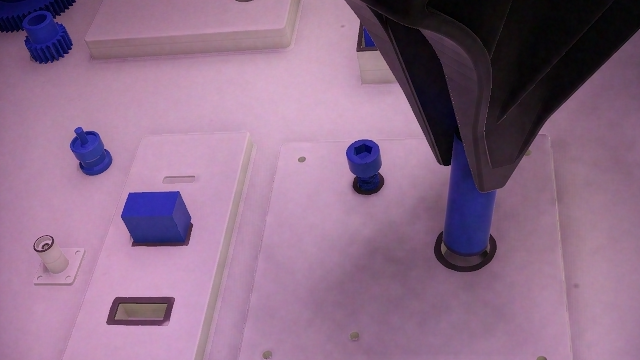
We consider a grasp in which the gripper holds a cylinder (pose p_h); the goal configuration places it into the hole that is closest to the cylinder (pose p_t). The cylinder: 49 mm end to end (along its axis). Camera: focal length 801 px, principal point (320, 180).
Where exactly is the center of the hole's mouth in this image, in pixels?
(465, 246)

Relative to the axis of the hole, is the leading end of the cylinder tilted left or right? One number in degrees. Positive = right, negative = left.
-8

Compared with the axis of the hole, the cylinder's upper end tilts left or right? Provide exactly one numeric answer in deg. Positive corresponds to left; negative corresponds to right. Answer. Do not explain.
-8

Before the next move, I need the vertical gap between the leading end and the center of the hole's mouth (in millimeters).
3.6 mm

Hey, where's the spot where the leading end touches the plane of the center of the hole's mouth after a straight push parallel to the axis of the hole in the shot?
(465, 247)

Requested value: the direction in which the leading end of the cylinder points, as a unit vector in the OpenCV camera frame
[0.02, 0.75, 0.66]

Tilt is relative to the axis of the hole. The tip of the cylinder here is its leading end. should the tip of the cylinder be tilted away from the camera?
yes

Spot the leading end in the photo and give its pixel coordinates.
(465, 241)

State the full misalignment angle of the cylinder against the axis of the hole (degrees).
11 deg
